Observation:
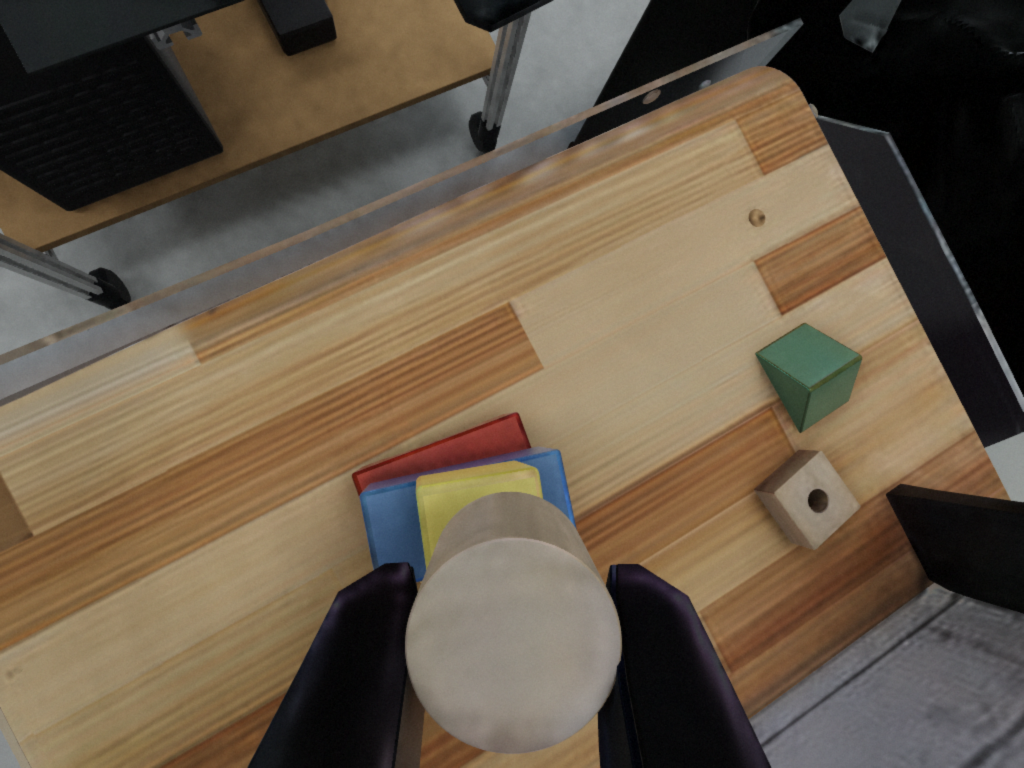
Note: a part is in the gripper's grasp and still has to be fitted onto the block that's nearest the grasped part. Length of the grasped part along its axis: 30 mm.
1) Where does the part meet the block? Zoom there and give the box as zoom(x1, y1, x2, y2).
zoom(280, 400, 620, 740)
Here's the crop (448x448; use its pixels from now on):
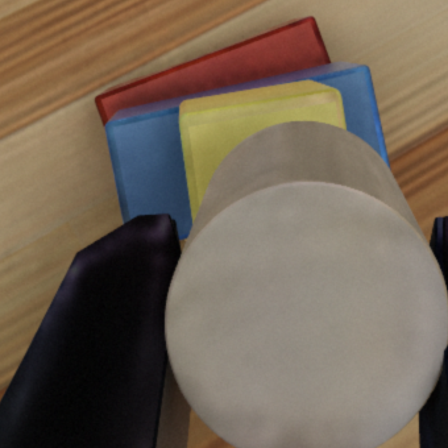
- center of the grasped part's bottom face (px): (302, 220)
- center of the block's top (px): (273, 181)
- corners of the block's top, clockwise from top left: (177, 116), (342, 88), (365, 244), (200, 279)
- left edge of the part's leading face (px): (201, 220)
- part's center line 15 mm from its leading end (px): (305, 264)
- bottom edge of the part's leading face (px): (302, 321)
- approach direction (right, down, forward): [-0.17, 0.08, 0.98]
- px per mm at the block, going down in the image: 5.7
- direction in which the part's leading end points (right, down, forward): [-0.02, -0.01, 1.00]
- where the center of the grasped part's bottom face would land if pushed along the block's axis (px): (276, 179)
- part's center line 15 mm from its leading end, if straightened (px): (323, 252)
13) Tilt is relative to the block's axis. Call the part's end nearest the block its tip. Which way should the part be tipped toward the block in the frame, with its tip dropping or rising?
dropping
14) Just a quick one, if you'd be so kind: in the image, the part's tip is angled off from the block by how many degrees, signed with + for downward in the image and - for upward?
-5°
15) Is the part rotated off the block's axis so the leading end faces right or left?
right
